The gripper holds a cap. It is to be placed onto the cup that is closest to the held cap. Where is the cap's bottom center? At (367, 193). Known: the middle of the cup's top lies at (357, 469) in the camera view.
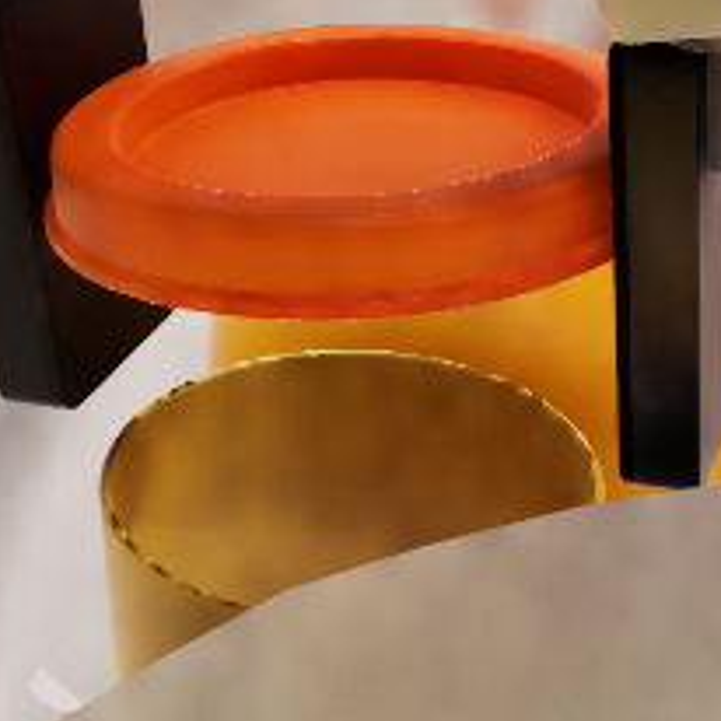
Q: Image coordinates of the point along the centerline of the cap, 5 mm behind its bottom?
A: (362, 137)
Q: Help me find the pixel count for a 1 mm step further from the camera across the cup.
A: 6.0
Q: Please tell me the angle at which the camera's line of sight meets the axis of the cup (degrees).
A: 57
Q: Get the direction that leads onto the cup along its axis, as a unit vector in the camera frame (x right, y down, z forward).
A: [-0.07, 0.91, 0.41]
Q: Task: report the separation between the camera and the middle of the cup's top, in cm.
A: 17.3 cm
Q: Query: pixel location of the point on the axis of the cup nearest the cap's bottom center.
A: (361, 189)
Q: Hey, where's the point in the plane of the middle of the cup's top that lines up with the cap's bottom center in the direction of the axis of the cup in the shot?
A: (362, 474)
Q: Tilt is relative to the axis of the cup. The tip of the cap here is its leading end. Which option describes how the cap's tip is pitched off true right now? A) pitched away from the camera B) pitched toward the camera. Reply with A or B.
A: B
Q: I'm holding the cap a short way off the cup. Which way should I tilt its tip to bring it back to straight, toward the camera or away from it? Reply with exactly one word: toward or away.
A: away
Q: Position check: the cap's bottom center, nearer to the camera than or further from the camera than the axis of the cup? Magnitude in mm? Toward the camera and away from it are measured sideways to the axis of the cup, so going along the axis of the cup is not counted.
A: 0.8 mm nearer
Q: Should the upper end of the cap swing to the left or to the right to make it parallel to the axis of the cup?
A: Right
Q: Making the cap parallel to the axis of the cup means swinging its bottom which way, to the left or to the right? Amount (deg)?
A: 6° left
